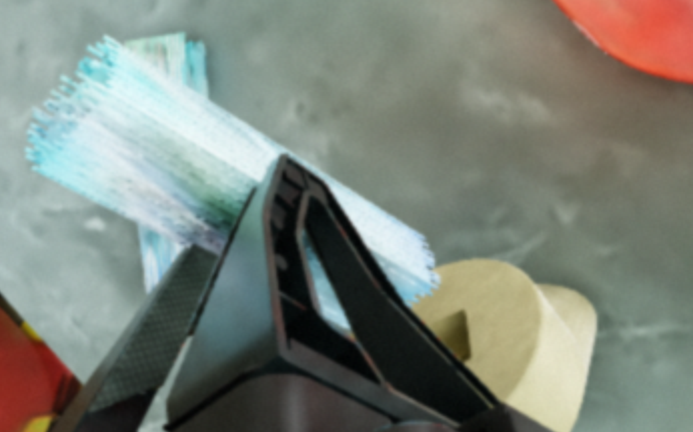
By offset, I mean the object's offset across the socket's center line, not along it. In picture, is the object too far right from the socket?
Yes
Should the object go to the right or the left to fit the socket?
It should go to the left.
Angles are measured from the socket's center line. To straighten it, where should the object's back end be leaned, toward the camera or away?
It should be leaned away from the camera.
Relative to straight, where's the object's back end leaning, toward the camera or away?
It's leaning toward the camera.
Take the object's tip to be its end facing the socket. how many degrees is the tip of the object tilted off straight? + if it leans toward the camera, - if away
-12.4°
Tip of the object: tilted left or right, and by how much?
Right by 15.2°
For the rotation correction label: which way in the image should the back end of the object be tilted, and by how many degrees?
Right, 15.2°
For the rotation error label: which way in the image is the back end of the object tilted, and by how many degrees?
Left, 15.2°
